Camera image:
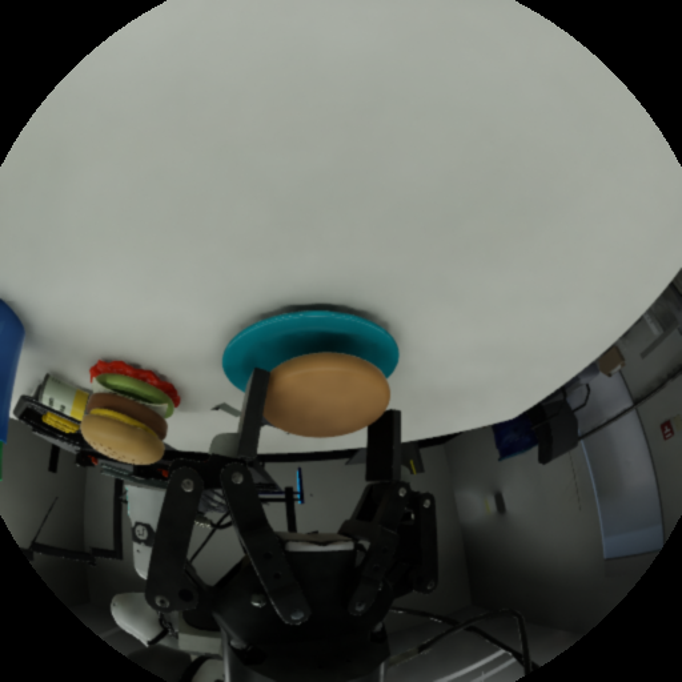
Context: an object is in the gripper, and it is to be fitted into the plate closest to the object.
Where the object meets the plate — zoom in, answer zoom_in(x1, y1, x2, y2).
zoom_in(120, 150, 500, 530)
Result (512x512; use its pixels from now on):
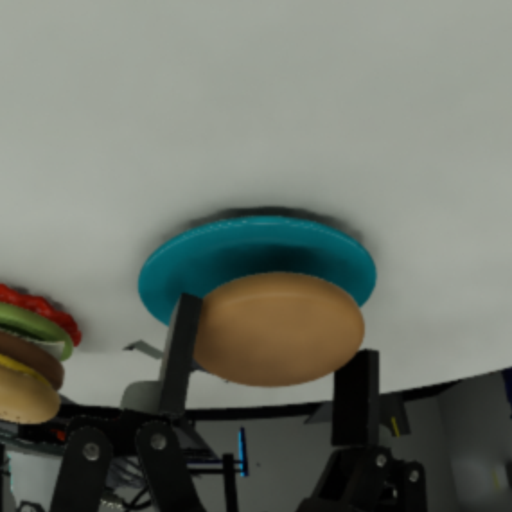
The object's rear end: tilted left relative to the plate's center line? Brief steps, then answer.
Leading end at (275, 328)
10 mm back along its center line: (276, 350)
If it were straight, that would be at (277, 353)
The difference has a component of 0.7 px left
At about 2.74 px/mm, that's 0.7 / 2.74 = 0.3 mm
Its rear end leans asin(0.3 / 10) = 2° that way, so its leading end points right
=> yes
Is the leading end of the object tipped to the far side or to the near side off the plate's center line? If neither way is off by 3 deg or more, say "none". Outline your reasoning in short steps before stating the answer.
Leading end at (275, 328)
10 mm back along its center line: (276, 350)
If it were straight, that would be at (277, 353)
The difference has a component of 1.8 px to the near side
At about 0.93 px/mm, that's 1.8 / 0.93 = 1.9 mm
Its rear end leans asin(1.9 / 10) = 11° that way, so its leading end points to the far side
=> far side
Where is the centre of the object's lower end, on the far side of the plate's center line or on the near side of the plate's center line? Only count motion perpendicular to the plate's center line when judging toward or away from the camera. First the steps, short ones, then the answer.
Leading end at (275, 328), plate at (257, 299)
Gap along the axis ≈ 16.9 mm
Pushed straight in, it lands at (271, 290)
Its miss has a component of 8.6 px to the near side
Scale that way ≈ 1.19 px/mm
Offset = 8.6 / 1.19 = 7.2 mm
=> near side
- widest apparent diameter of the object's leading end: 168 px
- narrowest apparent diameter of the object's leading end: 99 px
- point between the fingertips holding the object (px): (280, 324)
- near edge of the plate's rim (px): (250, 230)
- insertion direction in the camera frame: [-0.12, -0.81, 0.57]
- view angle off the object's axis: 55 deg
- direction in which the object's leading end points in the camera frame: [-0.10, -0.68, 0.72]
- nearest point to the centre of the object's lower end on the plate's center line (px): (260, 337)
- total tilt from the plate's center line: 12 deg
